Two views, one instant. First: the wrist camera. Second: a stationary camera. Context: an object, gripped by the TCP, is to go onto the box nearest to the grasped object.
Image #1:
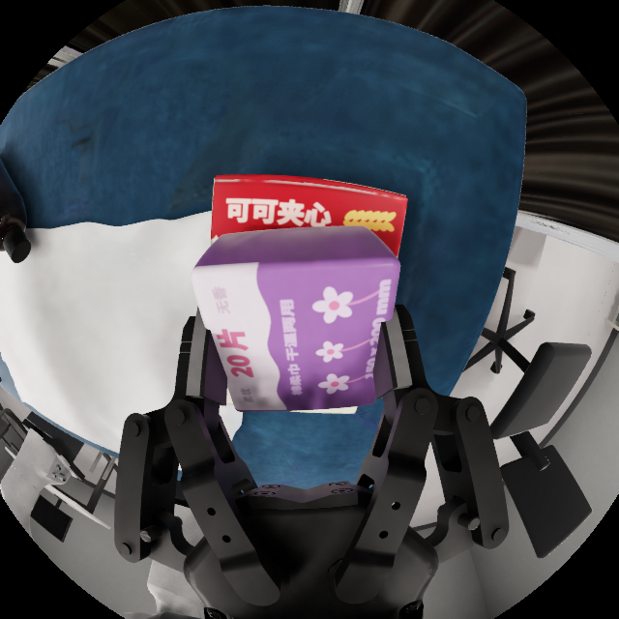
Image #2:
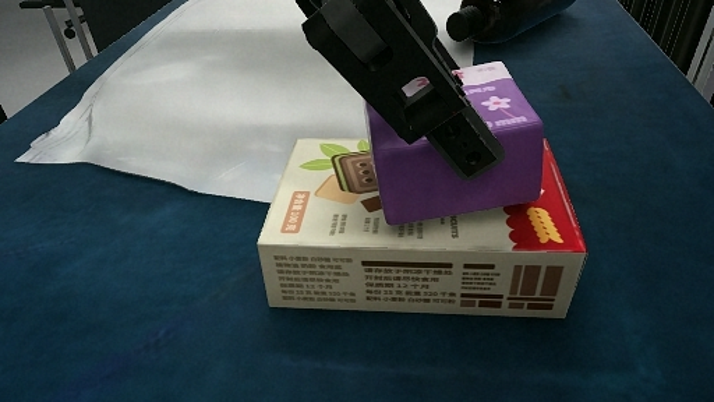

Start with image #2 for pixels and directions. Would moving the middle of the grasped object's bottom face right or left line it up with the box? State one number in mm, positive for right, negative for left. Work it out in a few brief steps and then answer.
Leading end at (446, 174), box at (416, 185)
Gap along the axis ≈ 6.1 mm
Pushed straight on, it lands at (446, 183)
Its miss has a component of 29.6 px right
Scale that way ≈ 1.92 px/mm
Offset = 29.6 / 1.92 = 15.4 mm
So: -15.4

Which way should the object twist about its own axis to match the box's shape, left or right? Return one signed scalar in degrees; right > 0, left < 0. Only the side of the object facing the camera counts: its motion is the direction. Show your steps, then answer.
Across its leading end, its midline runs from (376, 186) to (519, 160)
Matched to the box, that would run from (376, 180) to (521, 167)
So it's rolled about 9° right
So: -9

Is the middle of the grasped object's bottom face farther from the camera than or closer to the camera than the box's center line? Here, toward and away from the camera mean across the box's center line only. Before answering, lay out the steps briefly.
Image #2: leading end at (446, 174), box at (416, 185)
Image #1: leading end at (296, 300), box at (297, 321)
Let g be the gap along the axis, d the offset away from image #2's camera, and s the offset to the right in image #2
s ≈ 15.4 mm
In image #2 it looks 6.1 mm out along the axis: 0.81 g + 0.58 d - 0.02 s = 6.1
In image #1 it looks -1.4 mm across the axis (right is positive): -1.0 d + 0.07 s = -1.4
Solving: g = 6.1 mm, d = 2.5 mm
So: farther

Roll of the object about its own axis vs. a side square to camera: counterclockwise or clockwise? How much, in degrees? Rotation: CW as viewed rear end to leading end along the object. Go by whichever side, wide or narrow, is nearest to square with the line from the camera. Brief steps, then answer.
Across its leading end, its midline runs from (376, 186) to (519, 160)
Square to the camera, that would run from (375, 181) to (521, 166)
So it's rolled about 7° counterclockwise
So: 7° counterclockwise

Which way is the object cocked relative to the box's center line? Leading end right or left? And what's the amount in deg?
7° right

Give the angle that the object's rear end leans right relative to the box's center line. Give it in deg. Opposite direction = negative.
-7

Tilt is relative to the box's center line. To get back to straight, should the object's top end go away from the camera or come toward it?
Away

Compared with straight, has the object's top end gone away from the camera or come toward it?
Toward
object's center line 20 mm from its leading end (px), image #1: (295, 323)
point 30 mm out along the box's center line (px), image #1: (296, 353)
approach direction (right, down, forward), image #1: [-0.02, -0.43, 0.90]
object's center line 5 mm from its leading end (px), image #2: (446, 166)
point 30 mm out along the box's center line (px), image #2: (417, 135)
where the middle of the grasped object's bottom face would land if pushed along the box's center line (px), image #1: (296, 295)
